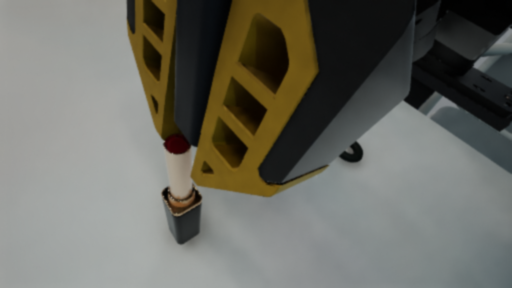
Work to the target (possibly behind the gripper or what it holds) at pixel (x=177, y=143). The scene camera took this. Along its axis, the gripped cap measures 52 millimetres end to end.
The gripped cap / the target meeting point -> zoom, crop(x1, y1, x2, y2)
crop(120, 20, 280, 180)
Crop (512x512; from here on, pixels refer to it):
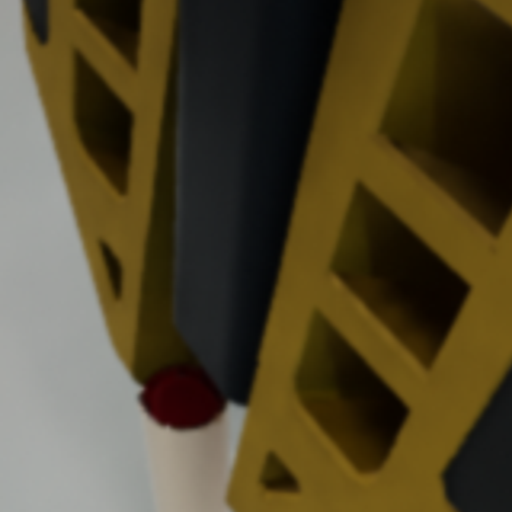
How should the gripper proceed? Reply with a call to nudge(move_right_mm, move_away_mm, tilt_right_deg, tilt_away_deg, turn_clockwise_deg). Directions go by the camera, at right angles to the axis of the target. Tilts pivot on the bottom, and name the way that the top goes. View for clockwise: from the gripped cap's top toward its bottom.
nudge(-8.3, -0.5, -4, -1, 0)
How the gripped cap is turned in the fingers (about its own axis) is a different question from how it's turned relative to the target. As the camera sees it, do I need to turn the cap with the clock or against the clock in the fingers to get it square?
against
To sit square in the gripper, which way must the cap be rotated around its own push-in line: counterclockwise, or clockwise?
It must be rotated counterclockwise, by 3 degrees.
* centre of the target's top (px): (184, 394)
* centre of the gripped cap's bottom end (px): (267, 337)
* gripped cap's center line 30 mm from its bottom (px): (311, 49)
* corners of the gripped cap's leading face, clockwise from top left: (162, 308), (292, 270), (369, 365), (237, 416)
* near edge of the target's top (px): (183, 431)
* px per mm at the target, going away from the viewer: 7.5
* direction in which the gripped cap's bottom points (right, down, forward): [-0.26, 0.62, 0.74]
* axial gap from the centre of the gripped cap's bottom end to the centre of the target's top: 8.6 mm
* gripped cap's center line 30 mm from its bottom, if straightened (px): (280, 48)
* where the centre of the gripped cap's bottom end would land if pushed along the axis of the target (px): (265, 390)
